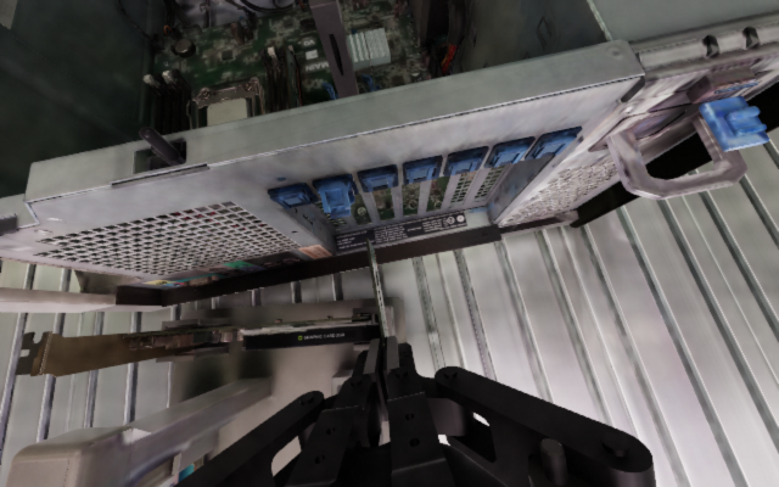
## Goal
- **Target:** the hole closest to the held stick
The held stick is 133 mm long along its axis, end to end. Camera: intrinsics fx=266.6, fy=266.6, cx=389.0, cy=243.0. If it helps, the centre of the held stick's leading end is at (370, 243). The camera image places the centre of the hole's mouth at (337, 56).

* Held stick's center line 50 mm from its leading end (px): (383, 323)
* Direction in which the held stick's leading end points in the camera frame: [-0.18, -0.95, 0.24]
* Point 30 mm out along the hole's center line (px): (343, 90)
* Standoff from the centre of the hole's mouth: 13.36 cm
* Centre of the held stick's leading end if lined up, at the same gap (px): (367, 234)
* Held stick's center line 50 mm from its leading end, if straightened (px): (383, 323)
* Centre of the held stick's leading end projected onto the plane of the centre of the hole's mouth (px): (341, 80)
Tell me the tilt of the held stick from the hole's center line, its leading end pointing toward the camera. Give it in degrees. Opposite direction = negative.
1.3
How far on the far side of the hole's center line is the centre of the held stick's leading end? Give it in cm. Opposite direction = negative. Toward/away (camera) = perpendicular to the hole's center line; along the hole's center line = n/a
1.93
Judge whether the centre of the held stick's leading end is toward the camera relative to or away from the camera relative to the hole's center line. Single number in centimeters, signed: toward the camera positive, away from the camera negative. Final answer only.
-1.93
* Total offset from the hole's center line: 1.94 cm
